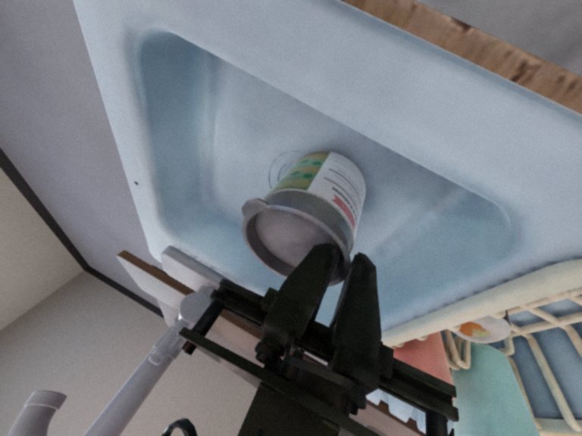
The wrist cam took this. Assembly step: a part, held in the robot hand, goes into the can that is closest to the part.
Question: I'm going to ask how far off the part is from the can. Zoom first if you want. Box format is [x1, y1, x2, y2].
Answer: [230, 150, 390, 310]
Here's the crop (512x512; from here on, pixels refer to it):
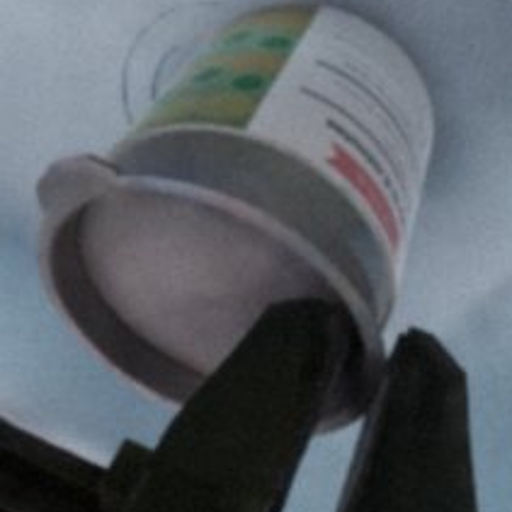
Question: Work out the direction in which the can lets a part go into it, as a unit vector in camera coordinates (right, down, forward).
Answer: [0.37, -0.60, 0.71]
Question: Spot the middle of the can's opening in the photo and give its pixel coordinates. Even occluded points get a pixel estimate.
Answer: [228, 265]
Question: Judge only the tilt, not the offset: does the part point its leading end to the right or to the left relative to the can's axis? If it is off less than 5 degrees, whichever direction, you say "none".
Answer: none
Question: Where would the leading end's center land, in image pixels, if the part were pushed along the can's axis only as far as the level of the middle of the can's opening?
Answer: [227, 268]
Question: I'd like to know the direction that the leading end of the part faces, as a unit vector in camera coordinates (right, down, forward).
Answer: [0.39, -0.63, 0.67]
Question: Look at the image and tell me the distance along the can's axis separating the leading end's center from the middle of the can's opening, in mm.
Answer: 4.8 mm
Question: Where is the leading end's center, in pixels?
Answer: [218, 284]
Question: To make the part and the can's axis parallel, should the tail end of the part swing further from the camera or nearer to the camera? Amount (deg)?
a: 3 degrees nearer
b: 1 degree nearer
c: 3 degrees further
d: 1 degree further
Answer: a
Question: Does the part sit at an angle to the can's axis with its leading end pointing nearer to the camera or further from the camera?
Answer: Nearer
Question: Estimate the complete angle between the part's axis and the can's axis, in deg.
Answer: 3 degrees
